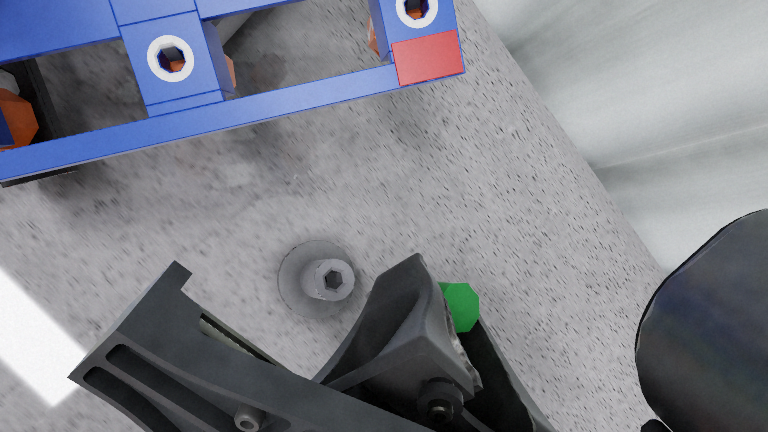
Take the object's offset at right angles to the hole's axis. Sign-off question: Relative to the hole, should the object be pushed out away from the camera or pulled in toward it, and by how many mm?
In toward the camera, 9.5 mm
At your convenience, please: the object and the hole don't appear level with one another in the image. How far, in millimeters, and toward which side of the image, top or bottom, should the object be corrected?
Toward the top, 6.5 mm
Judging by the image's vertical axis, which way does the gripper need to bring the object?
Up
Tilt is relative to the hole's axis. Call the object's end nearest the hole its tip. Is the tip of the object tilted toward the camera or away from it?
toward
